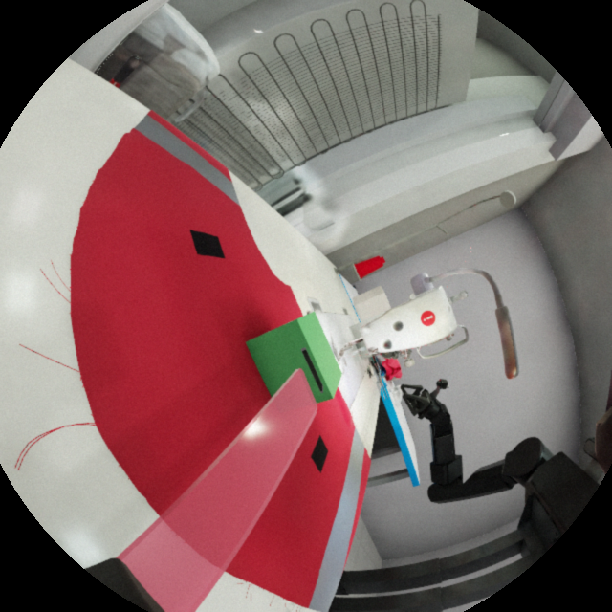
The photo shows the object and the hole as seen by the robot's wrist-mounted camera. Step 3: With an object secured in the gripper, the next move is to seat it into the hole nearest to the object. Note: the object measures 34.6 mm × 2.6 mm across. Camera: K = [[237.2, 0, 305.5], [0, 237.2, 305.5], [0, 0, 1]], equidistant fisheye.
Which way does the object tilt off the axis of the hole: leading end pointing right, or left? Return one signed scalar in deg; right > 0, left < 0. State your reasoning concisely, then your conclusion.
Leading end at [309, 389]
50 mm back along its center line: [278, 437]
If it were straight, that would be at [281, 431]
The difference has a component of 3.6 px left
At about 1.99 px/mm, that's 3.6 / 1.99 = 1.8 mm
Its tail end leans asin(1.8 / 50) = 2° that way, so its leading end points right
=> 2
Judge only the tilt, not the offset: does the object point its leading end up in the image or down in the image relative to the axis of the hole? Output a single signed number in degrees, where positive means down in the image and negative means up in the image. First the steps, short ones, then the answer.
Leading end at [309, 389]
50 mm back along its center line: [278, 437]
If it were straight, that would be at [281, 431]
The difference has a component of 6.3 px down in the image
At about 1.61 px/mm, that's 6.3 / 1.61 = 3.9 mm
Its tail end leans asin(3.9 / 50) = 4° that way, so its leading end points up in the image
=> -4
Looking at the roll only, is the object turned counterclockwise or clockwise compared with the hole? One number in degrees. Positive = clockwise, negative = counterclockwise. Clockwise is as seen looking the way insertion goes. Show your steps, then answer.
Across its leading end, its midline runs from [300, 368] to [317, 409]
Matched to the hole, that would run from [298, 369] to [318, 408]
So it's rolled about 5° clockwise
=> 5
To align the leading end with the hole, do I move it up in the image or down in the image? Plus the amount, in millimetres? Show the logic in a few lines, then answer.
Leading end at [309, 389], hole at [313, 371]
Gap along the axis ≈ 28.5 mm
Pushed straight in, it lands at [318, 374]
Its miss has a component of 2.8 px down in the image
Scale that way ≈ 1.2 px/mm
Offset = 2.8 / 1.2 = 2.3 mm
=> 2.3 mm up
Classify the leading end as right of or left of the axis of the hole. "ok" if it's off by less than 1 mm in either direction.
Right
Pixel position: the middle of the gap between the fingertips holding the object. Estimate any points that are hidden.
[152, 603]
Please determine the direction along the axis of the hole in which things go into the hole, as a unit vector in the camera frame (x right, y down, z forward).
[0.27, -0.09, 0.96]
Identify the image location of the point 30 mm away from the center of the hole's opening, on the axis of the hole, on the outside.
[302, 386]
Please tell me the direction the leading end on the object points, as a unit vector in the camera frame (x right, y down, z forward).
[0.30, -0.17, 0.94]
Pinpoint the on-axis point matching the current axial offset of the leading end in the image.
[302, 385]
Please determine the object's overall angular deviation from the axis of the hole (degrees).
5
